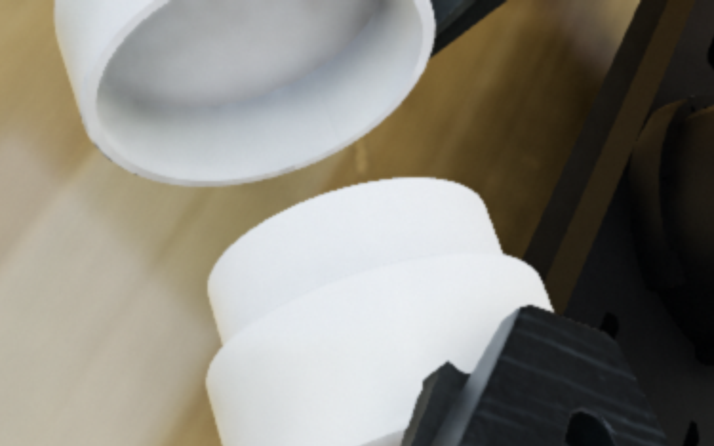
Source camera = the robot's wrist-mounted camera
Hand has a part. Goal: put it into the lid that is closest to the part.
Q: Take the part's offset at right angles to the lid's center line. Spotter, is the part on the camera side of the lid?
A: No
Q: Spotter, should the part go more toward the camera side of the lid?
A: Yes
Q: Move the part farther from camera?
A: No
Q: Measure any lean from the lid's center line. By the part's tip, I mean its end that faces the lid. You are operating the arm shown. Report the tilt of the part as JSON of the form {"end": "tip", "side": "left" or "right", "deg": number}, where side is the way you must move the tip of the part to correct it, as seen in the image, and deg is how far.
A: {"end": "tip", "side": "left", "deg": 2}
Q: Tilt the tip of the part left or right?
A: Left
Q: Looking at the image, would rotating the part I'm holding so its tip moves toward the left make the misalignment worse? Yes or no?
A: No
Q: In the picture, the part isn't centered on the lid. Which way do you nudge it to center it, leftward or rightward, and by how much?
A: Leftward, 2 mm
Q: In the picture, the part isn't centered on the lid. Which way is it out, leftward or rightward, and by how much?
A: Rightward, 2 mm
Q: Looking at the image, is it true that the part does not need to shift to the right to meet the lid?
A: Yes
